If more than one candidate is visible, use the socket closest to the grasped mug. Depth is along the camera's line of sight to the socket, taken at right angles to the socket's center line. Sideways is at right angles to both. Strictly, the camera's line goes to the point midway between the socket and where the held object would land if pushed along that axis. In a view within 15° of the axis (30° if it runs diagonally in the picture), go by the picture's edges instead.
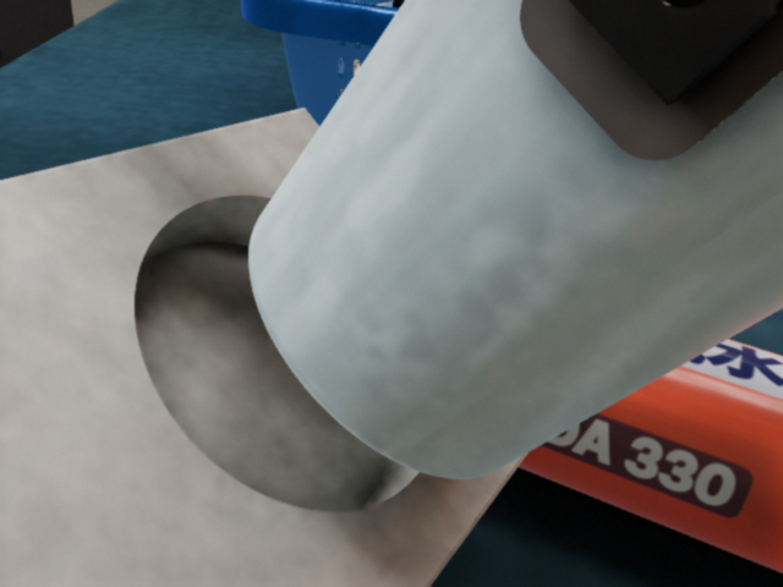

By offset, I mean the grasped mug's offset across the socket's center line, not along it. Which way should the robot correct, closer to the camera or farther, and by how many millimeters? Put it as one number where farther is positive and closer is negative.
-6 mm
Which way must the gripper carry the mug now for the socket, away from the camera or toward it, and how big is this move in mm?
Toward the camera, 6 mm.
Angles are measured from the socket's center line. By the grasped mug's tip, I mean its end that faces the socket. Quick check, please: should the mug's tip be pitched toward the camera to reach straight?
No
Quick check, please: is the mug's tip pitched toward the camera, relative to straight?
Yes
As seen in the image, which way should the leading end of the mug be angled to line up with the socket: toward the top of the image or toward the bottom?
top
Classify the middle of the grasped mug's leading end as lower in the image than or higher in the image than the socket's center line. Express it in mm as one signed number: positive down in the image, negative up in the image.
9
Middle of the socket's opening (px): [306, 338]
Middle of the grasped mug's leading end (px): [388, 331]
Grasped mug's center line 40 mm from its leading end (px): [546, 184]
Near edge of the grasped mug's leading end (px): [309, 402]
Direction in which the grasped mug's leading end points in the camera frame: [-0.63, 0.61, 0.48]
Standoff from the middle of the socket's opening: 12 mm
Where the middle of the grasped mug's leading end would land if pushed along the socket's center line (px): [352, 360]
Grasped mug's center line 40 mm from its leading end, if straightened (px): [545, 206]
